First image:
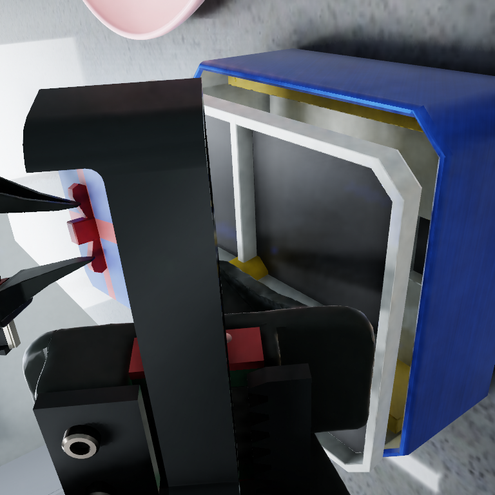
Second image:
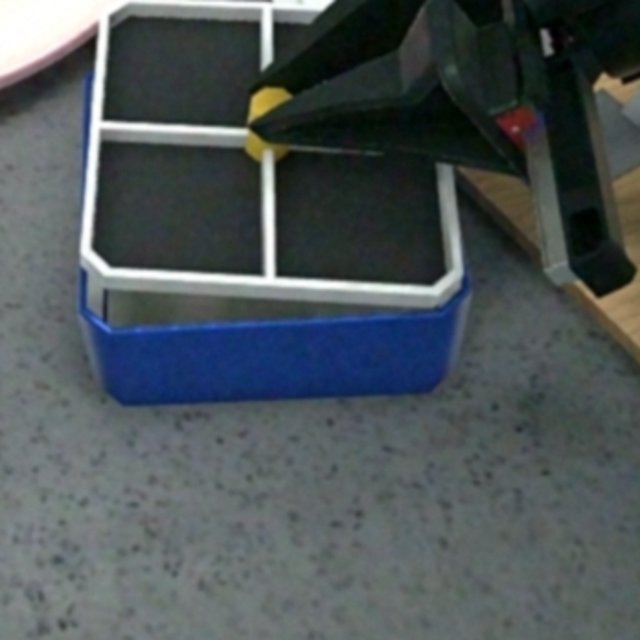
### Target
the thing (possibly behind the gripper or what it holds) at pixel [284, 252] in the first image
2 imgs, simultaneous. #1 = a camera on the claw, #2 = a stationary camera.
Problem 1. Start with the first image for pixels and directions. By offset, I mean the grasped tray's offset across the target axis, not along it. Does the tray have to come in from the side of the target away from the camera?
No
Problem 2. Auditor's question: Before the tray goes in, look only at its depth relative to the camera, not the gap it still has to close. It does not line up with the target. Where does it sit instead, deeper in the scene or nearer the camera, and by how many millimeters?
Nearer the camera, 1 mm
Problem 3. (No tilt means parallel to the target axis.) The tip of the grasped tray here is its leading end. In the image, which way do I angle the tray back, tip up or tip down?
Tip down
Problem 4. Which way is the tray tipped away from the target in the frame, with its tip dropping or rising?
rising
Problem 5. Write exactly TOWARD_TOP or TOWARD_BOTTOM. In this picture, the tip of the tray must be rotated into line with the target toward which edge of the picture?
TOWARD_BOTTOM
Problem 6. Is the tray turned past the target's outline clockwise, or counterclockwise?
clockwise
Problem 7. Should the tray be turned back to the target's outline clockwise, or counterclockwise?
counterclockwise
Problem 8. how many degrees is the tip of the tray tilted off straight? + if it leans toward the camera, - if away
-4°
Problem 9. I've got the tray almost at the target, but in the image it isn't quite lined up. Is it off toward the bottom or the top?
bottom
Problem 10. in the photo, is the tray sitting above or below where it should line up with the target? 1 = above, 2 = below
2
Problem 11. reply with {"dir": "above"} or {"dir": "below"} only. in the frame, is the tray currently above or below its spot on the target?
{"dir": "below"}
